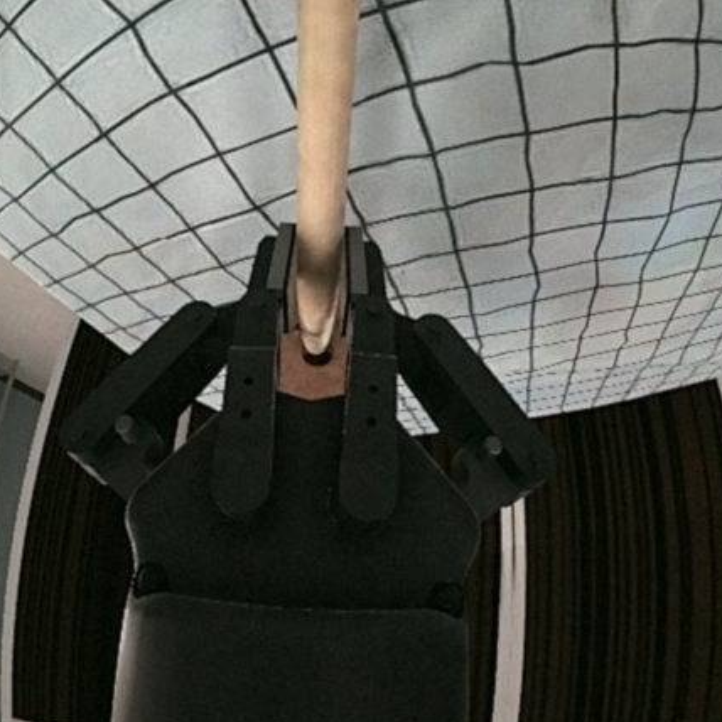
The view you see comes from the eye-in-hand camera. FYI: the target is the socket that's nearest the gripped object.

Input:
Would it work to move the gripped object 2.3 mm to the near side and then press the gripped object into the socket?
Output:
No. Tilt the gripped object's tail end 4° to the near side, pivoting on its leading end. Then make that move, and push it straight in.
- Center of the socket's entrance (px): (317, 351)
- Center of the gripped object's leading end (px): (316, 345)
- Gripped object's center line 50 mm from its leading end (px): (318, 281)
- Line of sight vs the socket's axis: 27°
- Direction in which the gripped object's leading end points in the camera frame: [-0.02, 0.59, 0.80]
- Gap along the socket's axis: 2.4 mm
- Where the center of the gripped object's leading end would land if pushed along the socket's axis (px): (316, 347)
